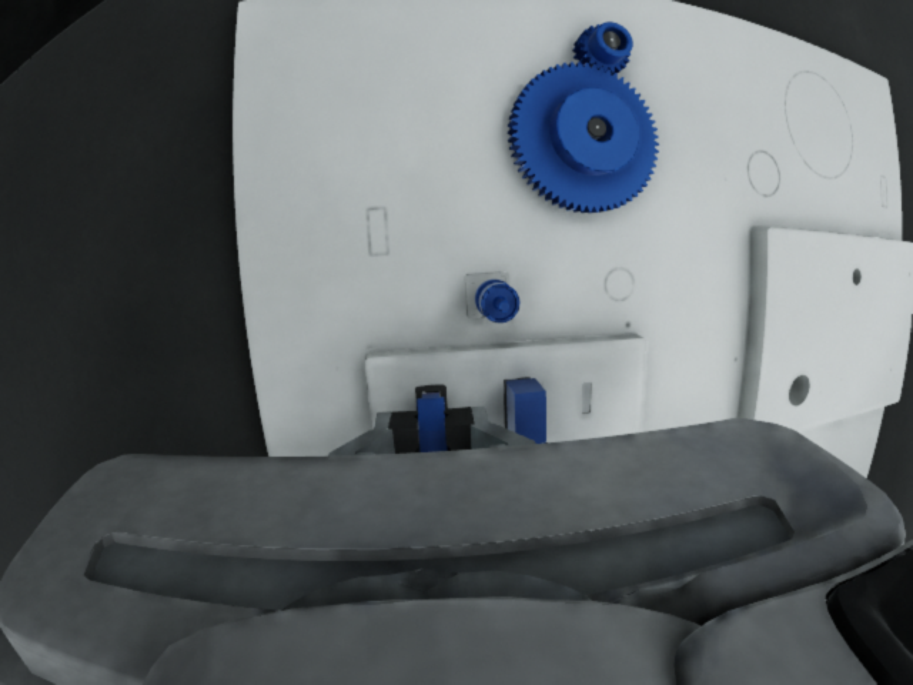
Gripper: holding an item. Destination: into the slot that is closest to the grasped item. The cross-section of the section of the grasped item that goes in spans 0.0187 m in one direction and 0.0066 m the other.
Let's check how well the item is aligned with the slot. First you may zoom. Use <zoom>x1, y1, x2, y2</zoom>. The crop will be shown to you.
<zoom>380, 340, 530, 490</zoom>
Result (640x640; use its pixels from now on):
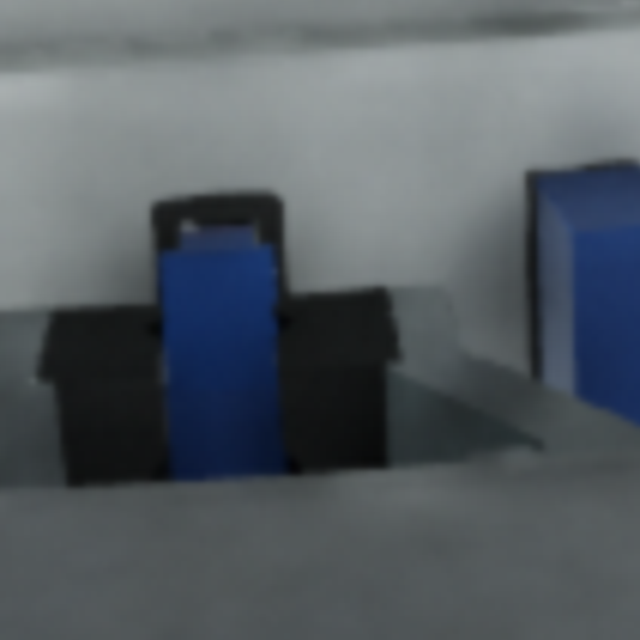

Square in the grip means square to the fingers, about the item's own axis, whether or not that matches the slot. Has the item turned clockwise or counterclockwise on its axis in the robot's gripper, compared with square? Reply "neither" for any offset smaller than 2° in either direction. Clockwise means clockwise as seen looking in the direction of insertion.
neither
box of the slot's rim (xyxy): [177, 217, 270, 415]
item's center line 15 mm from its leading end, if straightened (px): (228, 388)
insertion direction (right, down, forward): [-0.07, -0.21, 0.97]
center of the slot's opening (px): (224, 318)

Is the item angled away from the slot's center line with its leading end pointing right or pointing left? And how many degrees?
0.9° right

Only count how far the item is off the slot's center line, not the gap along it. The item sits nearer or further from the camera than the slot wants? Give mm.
Nearer, 1.6 mm.

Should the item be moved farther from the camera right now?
Yes
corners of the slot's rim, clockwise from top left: (177, 222), (257, 217), (270, 410), (192, 415)
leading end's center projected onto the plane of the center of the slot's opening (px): (222, 302)
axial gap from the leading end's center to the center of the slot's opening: 5.5 mm
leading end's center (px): (224, 323)

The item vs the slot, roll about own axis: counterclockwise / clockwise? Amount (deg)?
0.2° counterclockwise

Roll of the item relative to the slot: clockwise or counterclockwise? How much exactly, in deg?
0.2° counterclockwise
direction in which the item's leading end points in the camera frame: [-0.06, -0.21, 0.97]
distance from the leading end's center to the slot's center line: 1.6 mm
